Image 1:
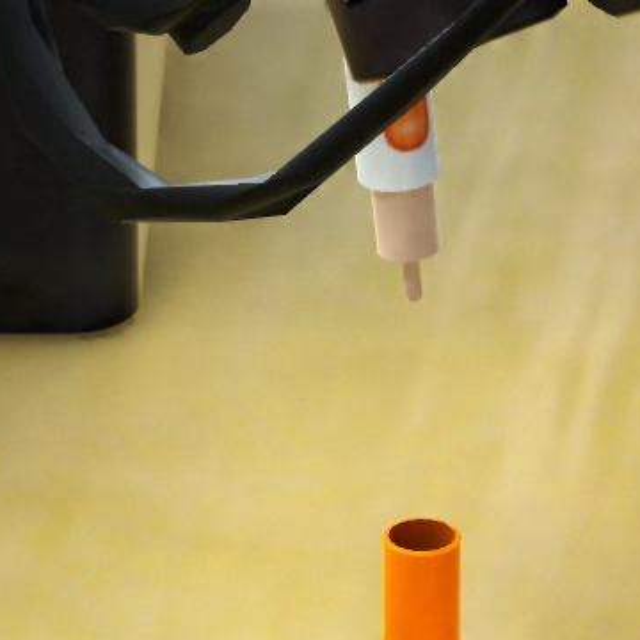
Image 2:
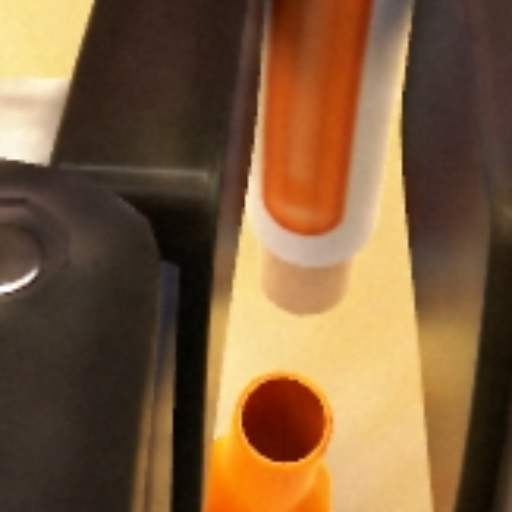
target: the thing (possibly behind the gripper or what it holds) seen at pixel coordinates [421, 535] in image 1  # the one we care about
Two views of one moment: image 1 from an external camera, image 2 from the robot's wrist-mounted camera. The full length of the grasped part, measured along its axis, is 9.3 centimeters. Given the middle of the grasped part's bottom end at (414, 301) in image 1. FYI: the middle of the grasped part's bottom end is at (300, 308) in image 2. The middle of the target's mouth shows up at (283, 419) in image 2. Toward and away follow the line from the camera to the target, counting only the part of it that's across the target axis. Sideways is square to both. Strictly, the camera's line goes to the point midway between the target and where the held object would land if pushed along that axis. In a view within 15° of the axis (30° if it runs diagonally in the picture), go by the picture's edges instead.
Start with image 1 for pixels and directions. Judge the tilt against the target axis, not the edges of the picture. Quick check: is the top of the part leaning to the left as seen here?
Yes.

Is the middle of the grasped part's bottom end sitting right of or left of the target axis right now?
Left

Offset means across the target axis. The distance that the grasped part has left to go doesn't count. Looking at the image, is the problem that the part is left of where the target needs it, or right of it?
It's left of it.

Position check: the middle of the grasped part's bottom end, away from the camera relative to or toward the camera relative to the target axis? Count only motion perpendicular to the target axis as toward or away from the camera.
Toward
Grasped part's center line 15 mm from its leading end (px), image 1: (403, 194)
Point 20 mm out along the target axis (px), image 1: (423, 399)
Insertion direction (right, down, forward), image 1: [0.00, 0.88, 0.47]
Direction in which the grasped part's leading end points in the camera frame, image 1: [0.09, 0.88, 0.46]
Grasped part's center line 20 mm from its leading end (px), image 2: (314, 198)
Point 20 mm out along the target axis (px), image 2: (308, 355)
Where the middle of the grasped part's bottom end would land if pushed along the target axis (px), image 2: (257, 431)
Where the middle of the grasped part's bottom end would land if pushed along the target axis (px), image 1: (412, 545)

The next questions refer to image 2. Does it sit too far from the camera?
No.
